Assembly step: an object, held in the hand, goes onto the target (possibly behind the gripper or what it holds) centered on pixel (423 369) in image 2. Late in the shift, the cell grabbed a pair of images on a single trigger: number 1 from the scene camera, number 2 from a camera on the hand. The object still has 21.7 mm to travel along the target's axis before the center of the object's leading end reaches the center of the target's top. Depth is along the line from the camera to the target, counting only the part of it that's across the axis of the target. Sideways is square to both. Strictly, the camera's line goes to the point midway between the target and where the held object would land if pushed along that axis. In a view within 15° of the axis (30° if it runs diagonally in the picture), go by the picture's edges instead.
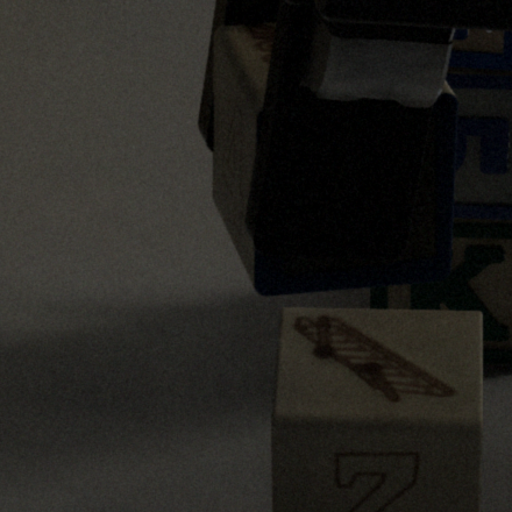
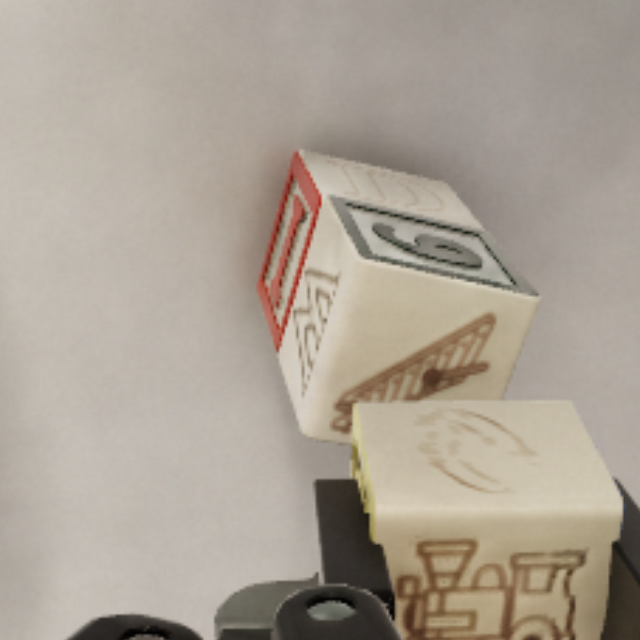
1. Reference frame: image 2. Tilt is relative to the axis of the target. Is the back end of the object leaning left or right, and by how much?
Left, 4°
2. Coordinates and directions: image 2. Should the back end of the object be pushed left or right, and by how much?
Right, 4°
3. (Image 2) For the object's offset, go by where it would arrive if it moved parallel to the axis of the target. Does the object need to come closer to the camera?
Yes.
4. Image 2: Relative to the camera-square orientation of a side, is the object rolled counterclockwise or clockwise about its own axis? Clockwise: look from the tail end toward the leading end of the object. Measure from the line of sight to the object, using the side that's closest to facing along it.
clockwise
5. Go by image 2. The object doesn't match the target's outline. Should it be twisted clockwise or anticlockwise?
clockwise
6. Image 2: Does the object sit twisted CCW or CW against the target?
It sits twisted 15° CCW.
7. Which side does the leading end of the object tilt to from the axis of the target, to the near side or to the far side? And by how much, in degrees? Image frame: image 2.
far side, 5 degrees
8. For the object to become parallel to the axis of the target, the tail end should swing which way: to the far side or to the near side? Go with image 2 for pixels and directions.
far side
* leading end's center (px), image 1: (328, 243)
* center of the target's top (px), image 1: (379, 361)
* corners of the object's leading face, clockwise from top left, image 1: (211, 206), (398, 191), (451, 282), (254, 298)
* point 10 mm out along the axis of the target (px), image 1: (379, 304)
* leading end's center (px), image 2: (456, 487)
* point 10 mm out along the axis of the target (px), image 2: (439, 400)
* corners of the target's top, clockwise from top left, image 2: (359, 257), (545, 298), (479, 470), (301, 439)
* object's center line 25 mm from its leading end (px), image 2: (486, 587)
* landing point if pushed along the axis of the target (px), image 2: (420, 413)
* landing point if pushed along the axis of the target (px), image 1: (329, 368)
